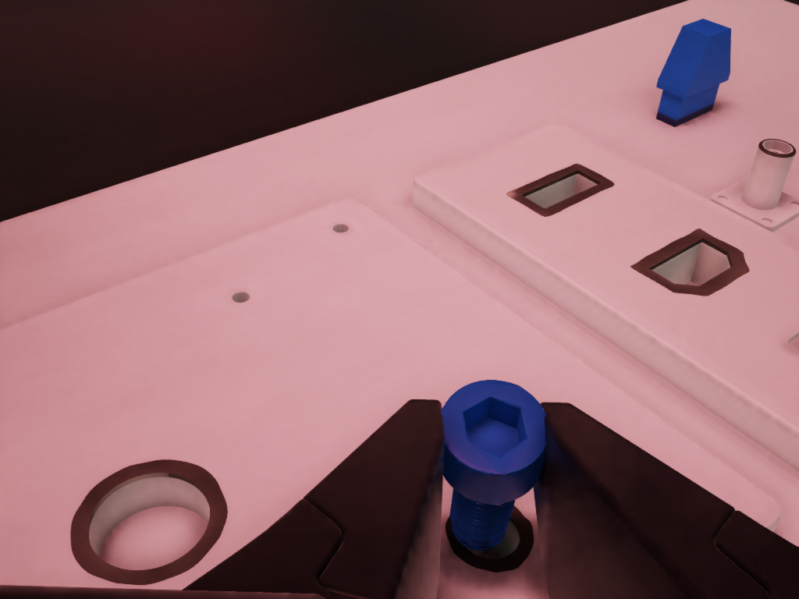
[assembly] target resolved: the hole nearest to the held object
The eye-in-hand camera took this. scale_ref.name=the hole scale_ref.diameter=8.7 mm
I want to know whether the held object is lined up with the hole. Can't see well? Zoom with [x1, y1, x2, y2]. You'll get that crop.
[300, 269, 630, 599]
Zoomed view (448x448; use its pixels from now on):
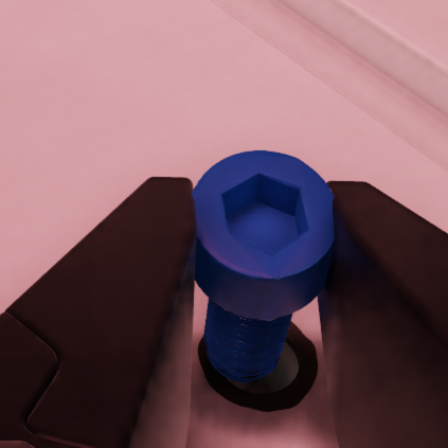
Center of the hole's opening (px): [257, 358]
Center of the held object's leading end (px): [242, 344]
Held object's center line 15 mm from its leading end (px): [253, 280]
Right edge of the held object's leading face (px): [282, 352]
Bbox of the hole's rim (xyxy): [217, 324, 299, 393]
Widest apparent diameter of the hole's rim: 84 px
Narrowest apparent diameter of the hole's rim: 67 px
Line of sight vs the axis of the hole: 37.2 degrees
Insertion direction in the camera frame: [-0.03, 0.78, 0.62]
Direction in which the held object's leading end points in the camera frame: [0.00, 0.61, 0.79]
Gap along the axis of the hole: 2.2 mm
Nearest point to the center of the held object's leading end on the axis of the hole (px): [259, 345]
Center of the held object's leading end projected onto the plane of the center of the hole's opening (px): [240, 357]
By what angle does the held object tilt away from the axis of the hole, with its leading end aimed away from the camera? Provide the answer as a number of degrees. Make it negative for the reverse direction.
14.1
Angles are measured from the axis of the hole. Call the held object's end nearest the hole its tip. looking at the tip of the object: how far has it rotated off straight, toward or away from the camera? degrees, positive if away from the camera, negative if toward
+14.1°
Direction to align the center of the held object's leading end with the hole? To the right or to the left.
Right
